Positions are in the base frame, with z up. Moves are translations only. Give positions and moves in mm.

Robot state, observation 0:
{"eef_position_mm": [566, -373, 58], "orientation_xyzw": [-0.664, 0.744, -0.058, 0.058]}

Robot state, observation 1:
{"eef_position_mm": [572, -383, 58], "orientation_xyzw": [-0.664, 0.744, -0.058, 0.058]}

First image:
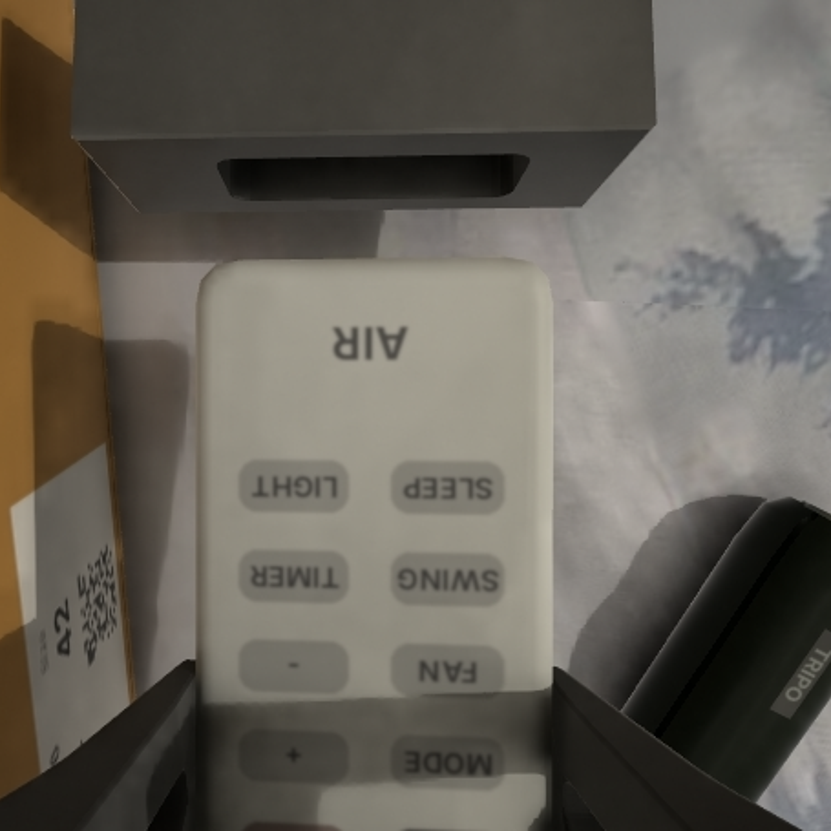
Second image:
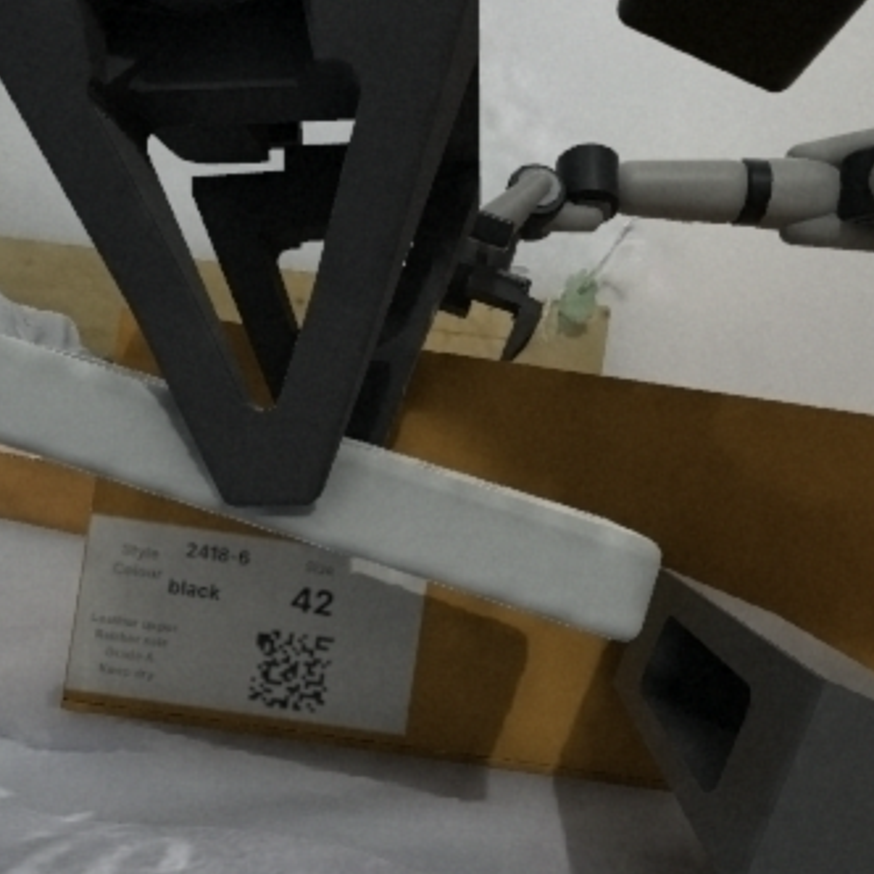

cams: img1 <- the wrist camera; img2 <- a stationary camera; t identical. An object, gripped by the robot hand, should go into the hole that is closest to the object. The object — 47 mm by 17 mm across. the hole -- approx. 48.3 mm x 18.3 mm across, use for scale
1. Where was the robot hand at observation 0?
[566, -373, 58]
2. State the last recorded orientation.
[-0.664, 0.744, -0.058, 0.058]
